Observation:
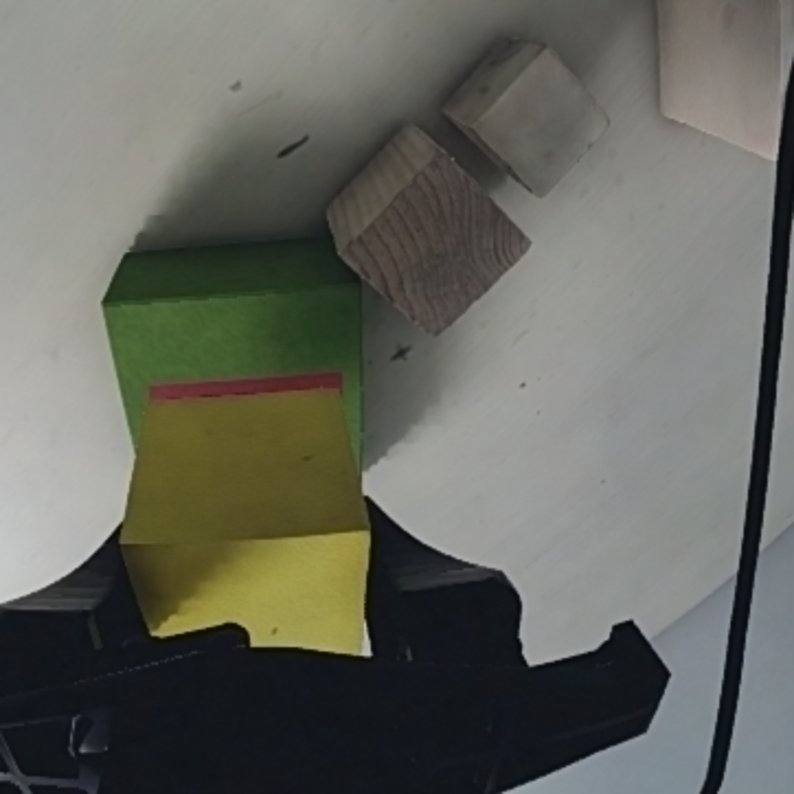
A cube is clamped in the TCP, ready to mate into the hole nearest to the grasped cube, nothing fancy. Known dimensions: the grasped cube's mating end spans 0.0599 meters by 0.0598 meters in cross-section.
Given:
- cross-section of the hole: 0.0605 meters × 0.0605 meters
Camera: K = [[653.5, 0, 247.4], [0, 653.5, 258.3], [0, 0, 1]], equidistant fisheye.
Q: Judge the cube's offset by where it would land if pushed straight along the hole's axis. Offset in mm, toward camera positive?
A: 24.5 mm
